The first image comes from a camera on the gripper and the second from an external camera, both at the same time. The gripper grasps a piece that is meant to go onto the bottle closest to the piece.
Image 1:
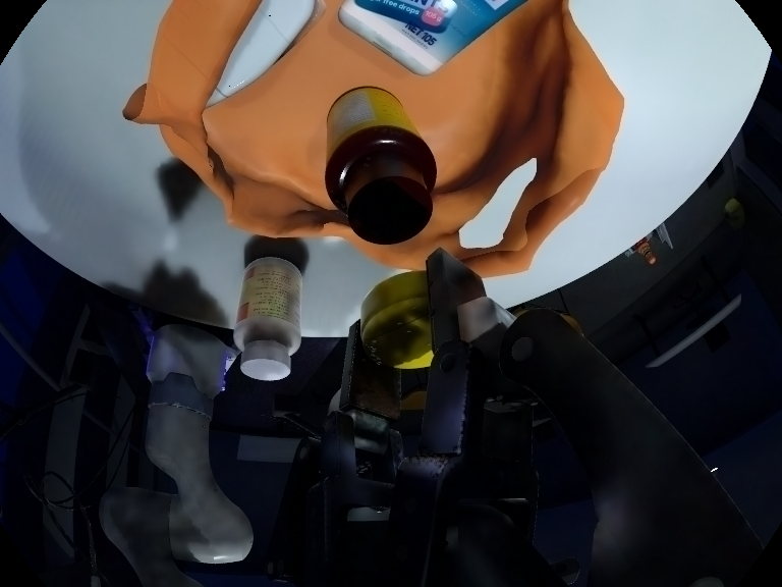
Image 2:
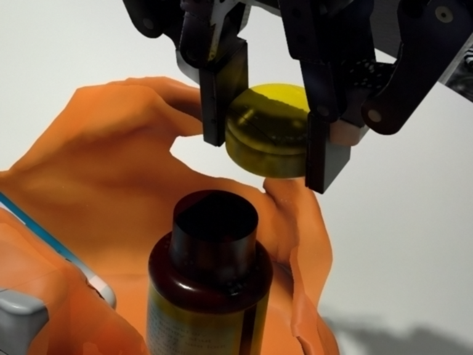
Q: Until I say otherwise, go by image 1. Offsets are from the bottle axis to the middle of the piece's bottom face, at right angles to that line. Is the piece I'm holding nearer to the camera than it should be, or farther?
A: It's farther than it should be.
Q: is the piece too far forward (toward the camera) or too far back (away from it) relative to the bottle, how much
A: too far back, 22 mm
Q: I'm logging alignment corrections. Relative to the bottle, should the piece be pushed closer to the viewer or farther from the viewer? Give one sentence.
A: It should be pushed closer to the viewer.
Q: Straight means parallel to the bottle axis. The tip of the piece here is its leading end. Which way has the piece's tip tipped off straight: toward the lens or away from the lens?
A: Away from the lens, by 3°.
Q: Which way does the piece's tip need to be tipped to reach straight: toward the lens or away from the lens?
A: Toward the lens, by 3°.
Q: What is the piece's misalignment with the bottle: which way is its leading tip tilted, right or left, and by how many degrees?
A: Right, 2 degrees
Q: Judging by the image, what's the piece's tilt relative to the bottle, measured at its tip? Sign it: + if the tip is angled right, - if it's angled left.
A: 2°
